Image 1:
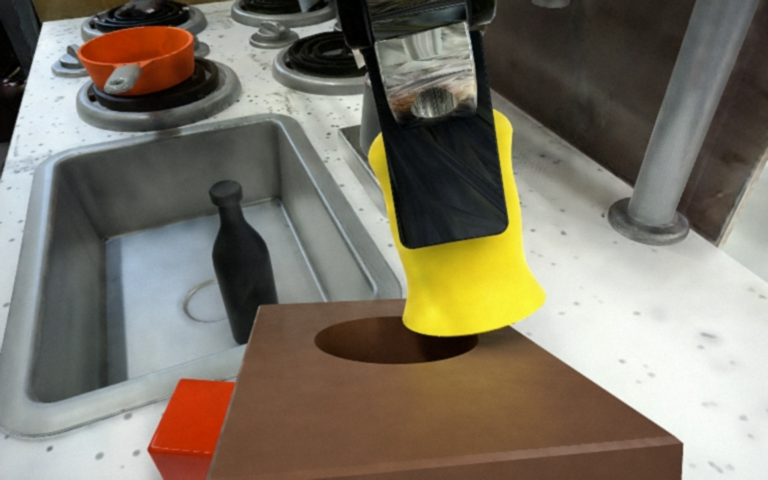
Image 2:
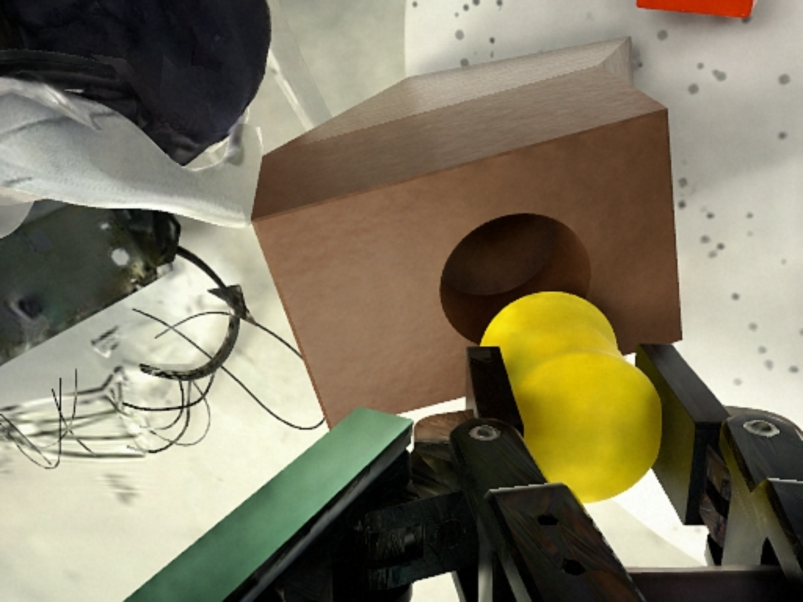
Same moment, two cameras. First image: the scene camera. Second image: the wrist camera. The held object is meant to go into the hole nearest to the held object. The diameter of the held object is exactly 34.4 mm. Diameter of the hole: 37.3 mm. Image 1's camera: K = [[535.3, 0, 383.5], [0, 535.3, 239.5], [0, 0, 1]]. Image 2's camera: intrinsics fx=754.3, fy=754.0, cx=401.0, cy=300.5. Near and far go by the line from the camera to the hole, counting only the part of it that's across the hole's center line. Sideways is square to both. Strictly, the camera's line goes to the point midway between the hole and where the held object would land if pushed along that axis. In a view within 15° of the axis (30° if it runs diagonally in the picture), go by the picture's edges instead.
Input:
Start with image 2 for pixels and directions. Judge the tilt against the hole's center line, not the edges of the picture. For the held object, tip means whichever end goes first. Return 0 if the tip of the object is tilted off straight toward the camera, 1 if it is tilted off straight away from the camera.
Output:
1
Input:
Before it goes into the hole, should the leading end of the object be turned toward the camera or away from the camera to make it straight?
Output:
toward
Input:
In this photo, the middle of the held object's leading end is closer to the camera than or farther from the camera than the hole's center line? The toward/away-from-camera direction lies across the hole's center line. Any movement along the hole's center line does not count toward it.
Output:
Farther
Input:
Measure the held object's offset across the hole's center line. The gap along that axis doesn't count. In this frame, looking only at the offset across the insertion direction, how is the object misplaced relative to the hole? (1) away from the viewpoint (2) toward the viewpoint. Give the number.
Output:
1
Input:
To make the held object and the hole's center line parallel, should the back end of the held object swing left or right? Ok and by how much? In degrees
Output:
0 degrees
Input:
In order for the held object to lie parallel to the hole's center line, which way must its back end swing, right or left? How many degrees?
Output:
0 degrees
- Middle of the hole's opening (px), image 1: x=396, y=336
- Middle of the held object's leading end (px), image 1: x=472, y=306
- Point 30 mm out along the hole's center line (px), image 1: x=395, y=205
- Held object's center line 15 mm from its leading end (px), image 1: x=460, y=247
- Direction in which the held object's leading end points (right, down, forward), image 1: [0.23, 0.95, 0.20]
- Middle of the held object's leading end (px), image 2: x=547, y=357
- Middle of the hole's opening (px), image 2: x=515, y=284
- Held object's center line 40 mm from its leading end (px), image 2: x=581, y=429
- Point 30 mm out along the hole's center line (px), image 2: x=549, y=351
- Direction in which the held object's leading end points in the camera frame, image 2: [0.01, -0.29, 0.96]
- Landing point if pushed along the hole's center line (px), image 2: x=541, y=346
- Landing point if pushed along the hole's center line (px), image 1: x=472, y=327
